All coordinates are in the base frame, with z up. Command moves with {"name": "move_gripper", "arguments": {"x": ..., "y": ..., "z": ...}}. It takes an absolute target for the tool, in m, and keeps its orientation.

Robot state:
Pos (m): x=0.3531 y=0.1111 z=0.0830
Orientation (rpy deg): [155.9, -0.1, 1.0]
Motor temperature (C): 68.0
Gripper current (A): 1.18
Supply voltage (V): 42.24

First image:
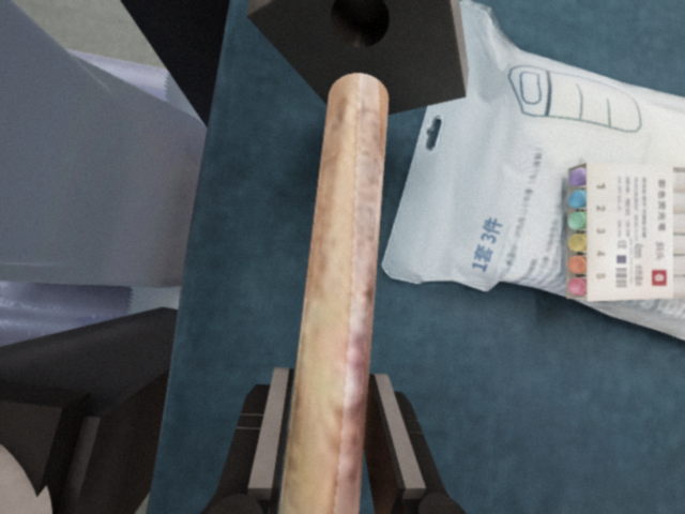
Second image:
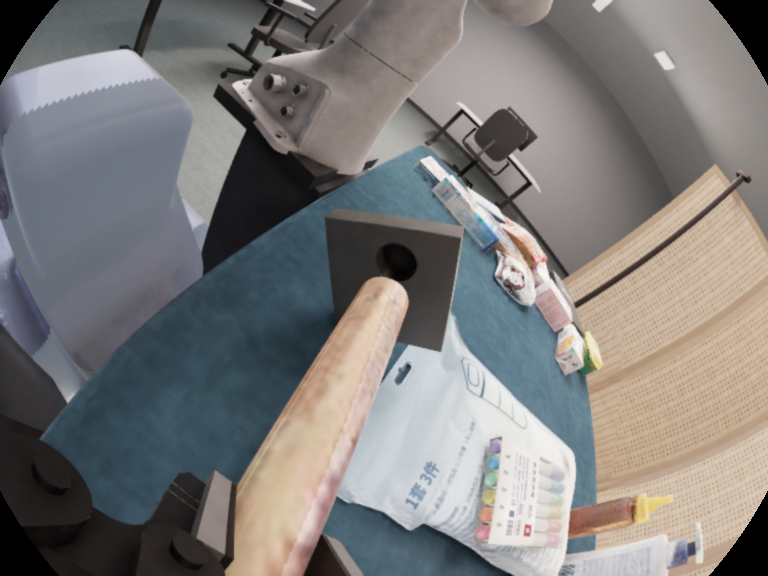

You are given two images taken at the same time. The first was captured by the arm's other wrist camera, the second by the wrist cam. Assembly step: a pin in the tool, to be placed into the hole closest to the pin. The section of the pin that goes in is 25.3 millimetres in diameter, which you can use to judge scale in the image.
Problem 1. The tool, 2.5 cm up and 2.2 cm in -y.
{"name": "move_gripper", "arguments": {"x": 0.3531, "y": 0.0891, "z": 0.1080}}
